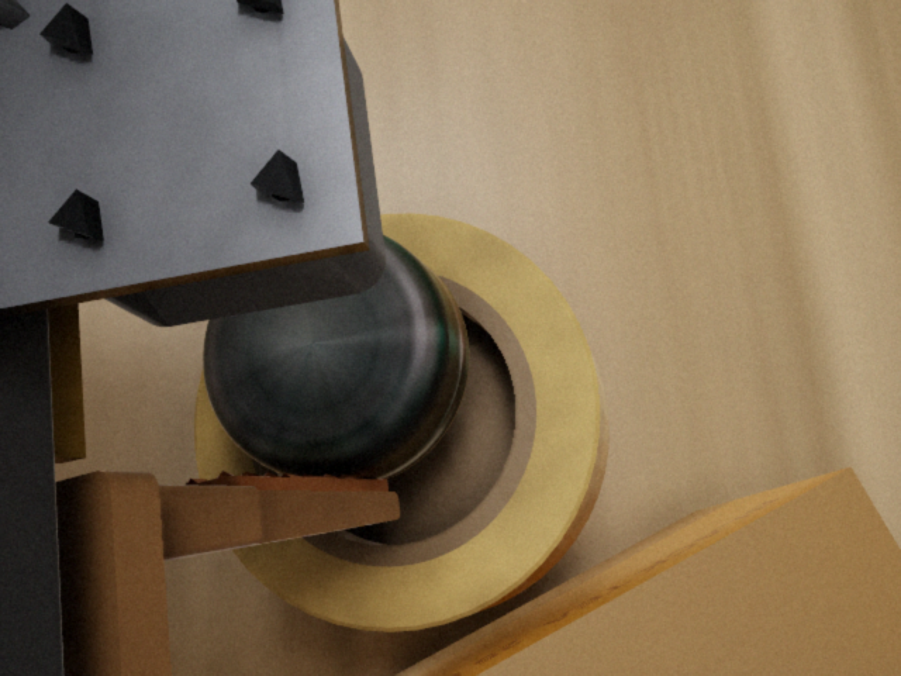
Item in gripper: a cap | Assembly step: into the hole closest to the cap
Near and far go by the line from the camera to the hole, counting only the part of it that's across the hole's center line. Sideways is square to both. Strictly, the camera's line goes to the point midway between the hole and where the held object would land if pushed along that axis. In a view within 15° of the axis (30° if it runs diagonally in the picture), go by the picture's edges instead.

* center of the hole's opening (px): (387, 413)
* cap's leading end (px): (351, 363)
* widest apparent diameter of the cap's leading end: 246 px
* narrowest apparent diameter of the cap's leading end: 224 px
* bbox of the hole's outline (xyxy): [266, 288, 514, 544]
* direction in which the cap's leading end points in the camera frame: [0.28, 0.20, 0.94]
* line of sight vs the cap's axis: 24°
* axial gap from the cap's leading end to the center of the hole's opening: 4.9 mm
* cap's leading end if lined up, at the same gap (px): (380, 410)
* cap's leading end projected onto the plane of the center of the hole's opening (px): (360, 368)
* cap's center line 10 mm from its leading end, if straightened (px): (333, 352)
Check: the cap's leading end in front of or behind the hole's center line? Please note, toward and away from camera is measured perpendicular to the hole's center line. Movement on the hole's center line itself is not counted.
behind
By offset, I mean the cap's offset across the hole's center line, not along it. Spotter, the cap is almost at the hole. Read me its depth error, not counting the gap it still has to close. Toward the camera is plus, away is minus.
-8.2 mm
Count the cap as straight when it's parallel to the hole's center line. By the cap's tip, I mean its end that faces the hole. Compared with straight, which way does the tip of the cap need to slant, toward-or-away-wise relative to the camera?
Away from the camera
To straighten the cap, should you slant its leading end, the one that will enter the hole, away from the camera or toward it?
away
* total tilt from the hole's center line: 4°
